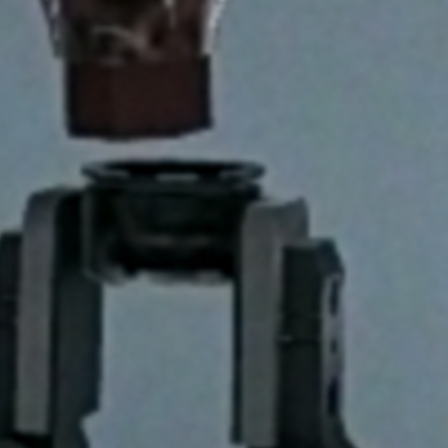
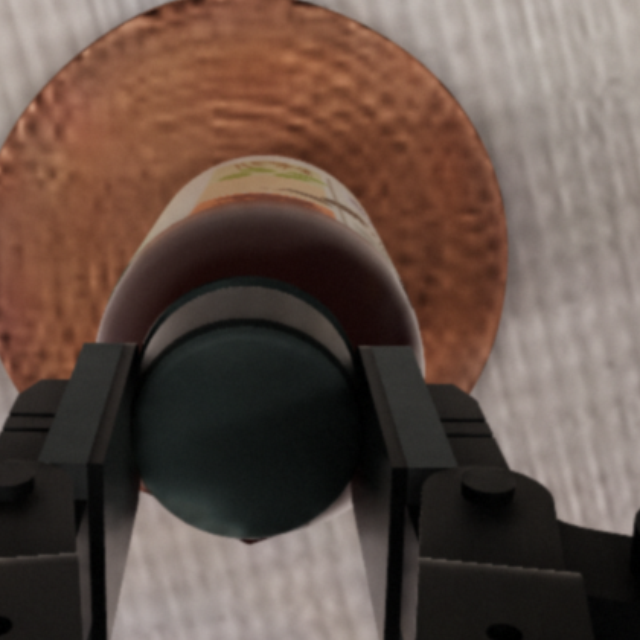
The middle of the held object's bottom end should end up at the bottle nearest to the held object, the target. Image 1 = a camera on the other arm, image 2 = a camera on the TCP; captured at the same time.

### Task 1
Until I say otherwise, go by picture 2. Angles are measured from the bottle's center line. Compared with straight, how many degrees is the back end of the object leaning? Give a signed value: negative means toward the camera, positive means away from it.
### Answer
+6.4°
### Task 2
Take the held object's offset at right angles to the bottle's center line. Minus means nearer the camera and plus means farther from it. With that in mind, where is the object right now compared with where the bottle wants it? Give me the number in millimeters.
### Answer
-14.6 mm
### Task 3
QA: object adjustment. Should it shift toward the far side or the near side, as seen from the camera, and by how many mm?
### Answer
Far side, 14.6 mm
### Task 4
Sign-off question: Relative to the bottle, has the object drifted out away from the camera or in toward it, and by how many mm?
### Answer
In toward the camera, 14.6 mm
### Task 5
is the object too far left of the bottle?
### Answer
yes
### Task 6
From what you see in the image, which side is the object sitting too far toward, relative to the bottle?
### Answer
The left
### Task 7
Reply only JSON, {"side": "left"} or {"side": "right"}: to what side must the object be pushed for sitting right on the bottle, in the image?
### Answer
{"side": "right"}
